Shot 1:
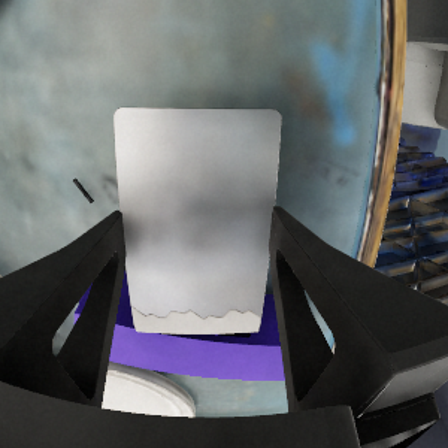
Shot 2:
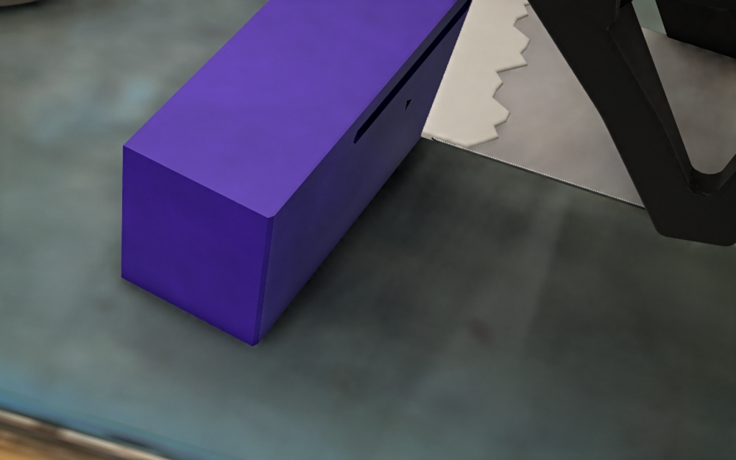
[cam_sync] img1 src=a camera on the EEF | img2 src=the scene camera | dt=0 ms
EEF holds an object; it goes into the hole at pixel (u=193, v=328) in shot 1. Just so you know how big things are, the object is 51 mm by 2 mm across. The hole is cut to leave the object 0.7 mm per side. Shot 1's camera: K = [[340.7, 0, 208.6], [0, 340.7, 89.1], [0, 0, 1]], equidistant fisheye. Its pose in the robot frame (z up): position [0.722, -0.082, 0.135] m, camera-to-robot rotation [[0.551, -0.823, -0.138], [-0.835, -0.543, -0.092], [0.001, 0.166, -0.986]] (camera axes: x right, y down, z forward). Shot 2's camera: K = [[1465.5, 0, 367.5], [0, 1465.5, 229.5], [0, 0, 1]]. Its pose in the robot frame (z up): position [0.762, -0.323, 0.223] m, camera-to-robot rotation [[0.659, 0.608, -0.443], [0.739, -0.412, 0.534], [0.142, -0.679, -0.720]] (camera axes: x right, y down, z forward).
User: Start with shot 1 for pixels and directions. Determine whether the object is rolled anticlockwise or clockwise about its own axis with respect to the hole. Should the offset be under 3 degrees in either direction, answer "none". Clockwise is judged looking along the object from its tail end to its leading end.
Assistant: none

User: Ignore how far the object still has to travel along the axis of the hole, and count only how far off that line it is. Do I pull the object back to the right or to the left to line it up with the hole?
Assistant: left

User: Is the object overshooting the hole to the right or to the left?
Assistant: right

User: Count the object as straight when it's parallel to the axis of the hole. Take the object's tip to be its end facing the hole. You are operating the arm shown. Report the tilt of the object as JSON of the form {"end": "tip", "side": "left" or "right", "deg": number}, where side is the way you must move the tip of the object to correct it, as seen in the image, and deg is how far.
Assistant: {"end": "tip", "side": "left", "deg": 13}

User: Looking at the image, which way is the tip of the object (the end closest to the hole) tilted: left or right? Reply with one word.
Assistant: right

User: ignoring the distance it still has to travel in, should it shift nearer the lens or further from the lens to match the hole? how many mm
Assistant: further from the lens, 8 mm

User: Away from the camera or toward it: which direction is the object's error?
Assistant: Toward the camera.

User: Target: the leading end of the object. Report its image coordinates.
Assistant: (197, 332)

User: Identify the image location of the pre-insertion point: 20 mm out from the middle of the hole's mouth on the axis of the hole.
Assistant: (203, 299)

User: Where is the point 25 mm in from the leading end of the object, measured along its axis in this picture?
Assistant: (197, 290)

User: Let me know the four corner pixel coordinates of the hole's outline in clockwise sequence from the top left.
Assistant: (133, 315), (250, 332), (251, 337), (132, 320)

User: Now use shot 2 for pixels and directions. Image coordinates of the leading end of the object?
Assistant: (452, 51)

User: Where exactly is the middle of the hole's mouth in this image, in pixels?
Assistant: (415, 66)

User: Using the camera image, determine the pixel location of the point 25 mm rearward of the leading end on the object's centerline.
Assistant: (573, 90)

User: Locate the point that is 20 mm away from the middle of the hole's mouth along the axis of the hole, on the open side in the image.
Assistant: (503, 107)

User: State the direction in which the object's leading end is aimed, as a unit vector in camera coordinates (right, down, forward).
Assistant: [-0.95, -0.31, 0.06]

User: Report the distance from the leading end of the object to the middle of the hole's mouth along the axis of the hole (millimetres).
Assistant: 7

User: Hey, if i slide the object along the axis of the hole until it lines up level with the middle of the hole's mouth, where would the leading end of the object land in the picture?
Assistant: (421, 37)

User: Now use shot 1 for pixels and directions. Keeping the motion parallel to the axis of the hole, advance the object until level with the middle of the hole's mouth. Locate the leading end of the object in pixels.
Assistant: (193, 342)

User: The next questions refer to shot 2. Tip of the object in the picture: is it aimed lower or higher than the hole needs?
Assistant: lower

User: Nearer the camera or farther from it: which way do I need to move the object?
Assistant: Farther from it.

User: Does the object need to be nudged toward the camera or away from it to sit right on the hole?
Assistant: Away from it
